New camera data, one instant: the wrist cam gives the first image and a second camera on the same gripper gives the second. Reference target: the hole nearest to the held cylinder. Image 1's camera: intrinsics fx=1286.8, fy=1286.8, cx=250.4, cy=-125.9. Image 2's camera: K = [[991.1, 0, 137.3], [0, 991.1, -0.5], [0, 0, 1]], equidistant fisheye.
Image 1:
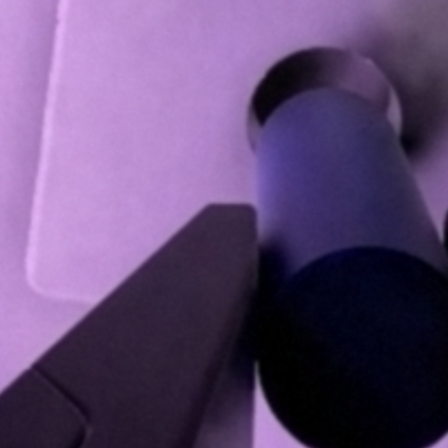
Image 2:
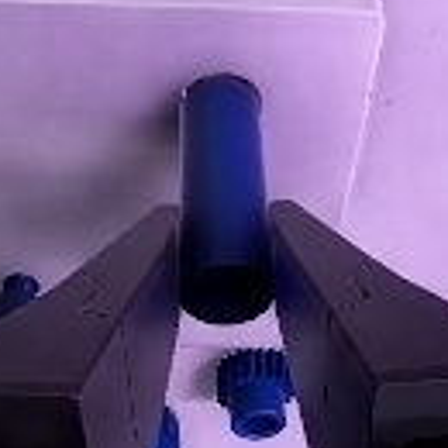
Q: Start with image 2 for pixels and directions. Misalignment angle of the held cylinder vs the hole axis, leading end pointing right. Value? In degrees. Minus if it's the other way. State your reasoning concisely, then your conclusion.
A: Leading end at [219, 107]
30 mm back along its center line: [224, 215]
If it were straight, that would be at [227, 214]
The difference has a component of 3.5 px left
At about 5.68 px/mm, that's 3.5 / 5.68 = 0.6 mm
Its tail end leans asin(0.6 / 30) = 1° that way, so its leading end points right
Answer: 1

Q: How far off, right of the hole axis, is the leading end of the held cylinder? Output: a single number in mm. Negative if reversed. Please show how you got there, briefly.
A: Leading end at [219, 107], hole at [220, 106]
Gap along the axis ≈ 3.7 mm
Pushed straight in, it lands at [218, 95]
Its miss has a component of 1.2 px left
Scale that way ≈ 4.92 px/mm
Offset = 1.2 / 4.92 = 0.2 mm
Answer: -0.2

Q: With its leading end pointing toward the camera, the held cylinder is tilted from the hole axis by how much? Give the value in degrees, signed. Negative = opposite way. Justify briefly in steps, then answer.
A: Leading end at [219, 107]
30 mm back along its center line: [224, 215]
If it were straight, that would be at [227, 214]
The difference has a component of 0.6 px away from the camera
At about 3.94 px/mm, that's 0.6 / 3.94 = 0.2 mm
Its tail end leans asin(0.2 / 30) = 0° that way
Answer: 0

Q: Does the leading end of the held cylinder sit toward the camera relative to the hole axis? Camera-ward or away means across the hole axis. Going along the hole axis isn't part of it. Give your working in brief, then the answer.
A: Image 2: leading end at [219, 107], hole at [220, 106]
Image 1: leading end at [327, 159], hole at [324, 122]
Let g be the gap along the axis, d the offset away from image 2's camera, and s the offset to the right in image 2
s ≈ -0.2 mm
In image 2 it looks 0.0 mm out along the axis: 0.63 g + 0.77 d = 0.0
In image 1 it looks 3.9 mm out along the axis: 0.25 g - 0.96 d - 0.12 s = 3.9
Solving: g = 3.7 mm, d = -3.1 mm
Answer: Yes

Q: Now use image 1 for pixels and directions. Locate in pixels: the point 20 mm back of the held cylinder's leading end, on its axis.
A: [339, 219]

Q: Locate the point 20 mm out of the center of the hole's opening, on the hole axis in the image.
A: [331, 175]

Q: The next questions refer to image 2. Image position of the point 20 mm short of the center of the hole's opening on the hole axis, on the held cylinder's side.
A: [226, 173]

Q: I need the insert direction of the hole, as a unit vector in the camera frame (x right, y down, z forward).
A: [0.02, -0.55, 0.84]

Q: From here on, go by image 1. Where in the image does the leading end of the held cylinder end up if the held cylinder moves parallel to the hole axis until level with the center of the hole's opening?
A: [326, 149]

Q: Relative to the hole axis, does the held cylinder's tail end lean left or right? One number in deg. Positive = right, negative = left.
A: 1

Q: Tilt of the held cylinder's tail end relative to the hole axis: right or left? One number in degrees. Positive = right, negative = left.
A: 1
